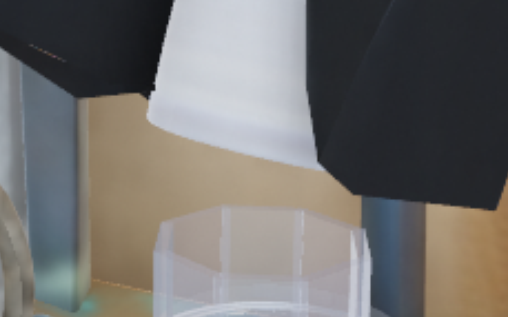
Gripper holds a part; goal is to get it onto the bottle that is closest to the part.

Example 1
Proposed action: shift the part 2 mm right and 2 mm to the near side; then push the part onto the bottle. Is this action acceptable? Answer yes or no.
No. That move goes the wrong way. Tilt the part's tail end 11° left and 10° to the near side, pivoting on its lower end. Shift the part 2 mm left and 2 mm to the near side. Then slide it straight on.
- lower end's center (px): (280, 147)
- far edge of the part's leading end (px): (275, 134)
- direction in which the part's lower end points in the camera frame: [-0.21, 0.98, 0.01]
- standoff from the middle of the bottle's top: 10 mm
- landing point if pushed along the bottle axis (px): (278, 234)
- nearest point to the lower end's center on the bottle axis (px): (263, 151)
